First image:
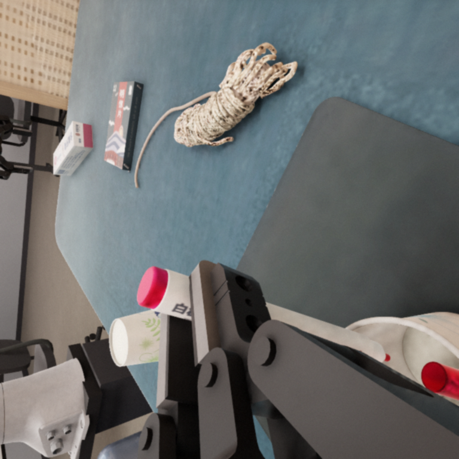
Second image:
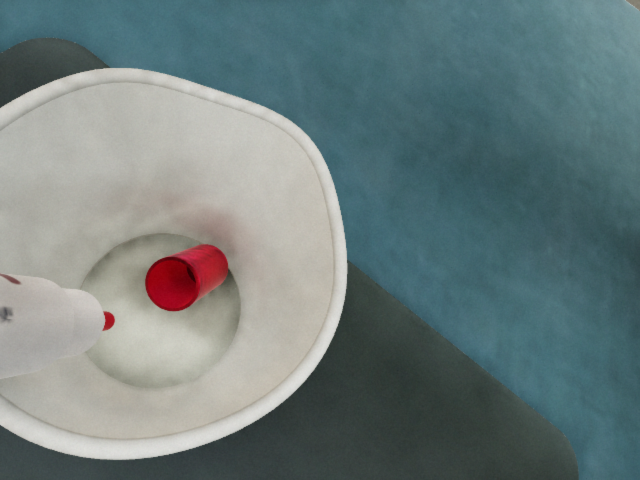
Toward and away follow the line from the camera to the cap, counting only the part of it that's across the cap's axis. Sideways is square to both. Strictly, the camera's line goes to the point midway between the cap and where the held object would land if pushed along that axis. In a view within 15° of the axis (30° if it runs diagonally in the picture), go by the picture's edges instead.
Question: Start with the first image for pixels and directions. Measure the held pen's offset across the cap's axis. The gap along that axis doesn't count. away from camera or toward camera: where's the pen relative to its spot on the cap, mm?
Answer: away from camera, 1.7 mm
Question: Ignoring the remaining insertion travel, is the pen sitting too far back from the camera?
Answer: Yes.
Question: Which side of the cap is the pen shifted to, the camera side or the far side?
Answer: The far side, 1.7 mm.
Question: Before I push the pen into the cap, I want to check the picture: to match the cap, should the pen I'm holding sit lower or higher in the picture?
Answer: lower
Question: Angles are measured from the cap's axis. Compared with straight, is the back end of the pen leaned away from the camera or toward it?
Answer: Toward the camera
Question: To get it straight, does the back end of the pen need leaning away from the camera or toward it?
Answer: Away from the camera
